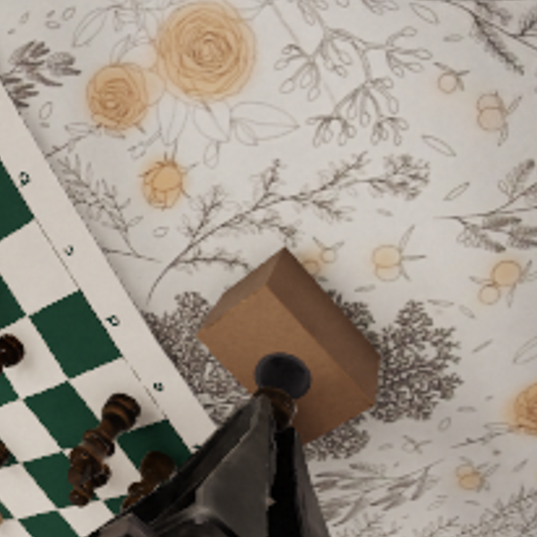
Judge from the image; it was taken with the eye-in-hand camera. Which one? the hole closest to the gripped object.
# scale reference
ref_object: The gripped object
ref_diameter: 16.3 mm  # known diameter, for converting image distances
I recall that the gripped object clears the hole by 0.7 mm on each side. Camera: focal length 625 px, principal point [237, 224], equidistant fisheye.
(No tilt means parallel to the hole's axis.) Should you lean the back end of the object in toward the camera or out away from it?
toward
